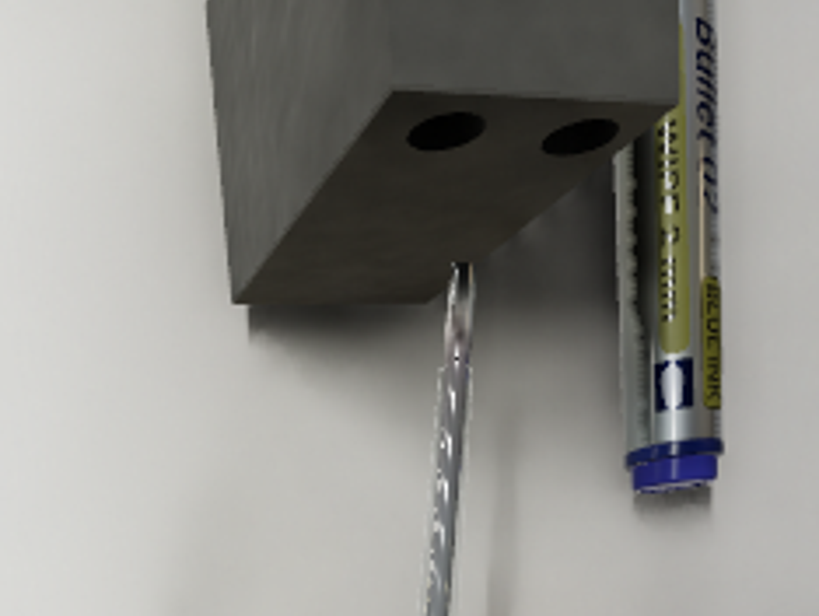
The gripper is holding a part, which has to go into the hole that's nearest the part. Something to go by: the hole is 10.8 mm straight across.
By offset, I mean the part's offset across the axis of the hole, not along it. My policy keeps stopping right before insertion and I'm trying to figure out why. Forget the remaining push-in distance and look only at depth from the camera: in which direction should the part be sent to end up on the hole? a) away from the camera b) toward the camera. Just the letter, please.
b
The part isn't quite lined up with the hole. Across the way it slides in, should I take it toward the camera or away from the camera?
toward
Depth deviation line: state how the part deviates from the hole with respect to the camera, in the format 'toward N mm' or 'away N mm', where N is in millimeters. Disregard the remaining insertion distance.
away 2 mm
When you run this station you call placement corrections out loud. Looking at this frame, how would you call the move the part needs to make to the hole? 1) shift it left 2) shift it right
1
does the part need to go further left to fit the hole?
yes
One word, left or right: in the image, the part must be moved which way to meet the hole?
left
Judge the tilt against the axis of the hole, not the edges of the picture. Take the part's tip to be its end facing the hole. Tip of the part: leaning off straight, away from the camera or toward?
Toward
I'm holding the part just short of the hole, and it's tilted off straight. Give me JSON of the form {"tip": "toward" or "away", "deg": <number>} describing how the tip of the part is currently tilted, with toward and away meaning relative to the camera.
{"tip": "toward", "deg": 4}
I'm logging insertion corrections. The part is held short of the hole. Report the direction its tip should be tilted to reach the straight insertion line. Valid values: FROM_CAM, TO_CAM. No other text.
FROM_CAM
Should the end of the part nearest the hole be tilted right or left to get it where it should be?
left
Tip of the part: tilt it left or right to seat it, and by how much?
Left by 8°
